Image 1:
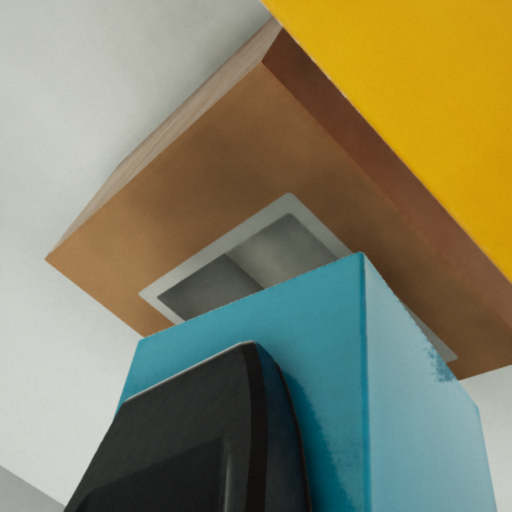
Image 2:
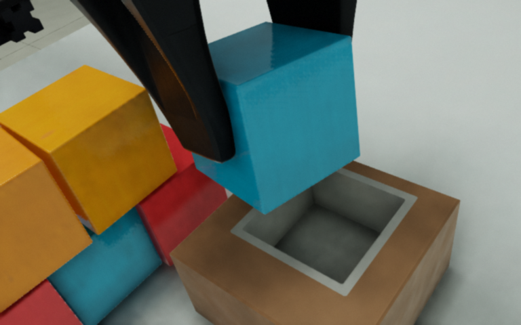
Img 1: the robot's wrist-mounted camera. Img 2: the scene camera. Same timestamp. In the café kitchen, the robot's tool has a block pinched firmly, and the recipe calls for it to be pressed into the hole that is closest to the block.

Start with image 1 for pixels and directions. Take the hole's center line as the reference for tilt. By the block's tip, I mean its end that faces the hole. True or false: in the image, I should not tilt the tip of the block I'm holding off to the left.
True
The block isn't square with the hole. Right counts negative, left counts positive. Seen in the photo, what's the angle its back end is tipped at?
-10°
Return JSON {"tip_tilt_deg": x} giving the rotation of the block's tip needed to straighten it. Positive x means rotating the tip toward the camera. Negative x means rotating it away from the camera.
{"tip_tilt_deg": 2}
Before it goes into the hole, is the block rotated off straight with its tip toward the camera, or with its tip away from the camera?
It's rotated with its tip away from the camera.
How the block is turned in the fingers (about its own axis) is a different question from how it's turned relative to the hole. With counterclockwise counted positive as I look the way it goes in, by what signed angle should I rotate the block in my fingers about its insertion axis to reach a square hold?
2°
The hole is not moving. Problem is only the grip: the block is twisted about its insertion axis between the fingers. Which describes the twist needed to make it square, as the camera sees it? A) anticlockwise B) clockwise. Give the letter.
A
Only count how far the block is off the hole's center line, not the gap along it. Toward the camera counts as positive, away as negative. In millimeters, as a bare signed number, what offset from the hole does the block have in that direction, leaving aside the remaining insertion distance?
14.1
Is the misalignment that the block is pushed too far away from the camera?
No
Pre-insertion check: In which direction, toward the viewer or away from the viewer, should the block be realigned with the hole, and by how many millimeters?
Away from the viewer, 14.1 mm
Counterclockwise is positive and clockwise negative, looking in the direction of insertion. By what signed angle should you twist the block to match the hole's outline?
+12°
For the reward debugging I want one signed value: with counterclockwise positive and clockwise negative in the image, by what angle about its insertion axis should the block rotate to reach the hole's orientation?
12°
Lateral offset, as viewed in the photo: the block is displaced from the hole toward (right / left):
Right
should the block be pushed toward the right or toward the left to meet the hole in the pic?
toward the left
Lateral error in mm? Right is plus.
6.2 mm
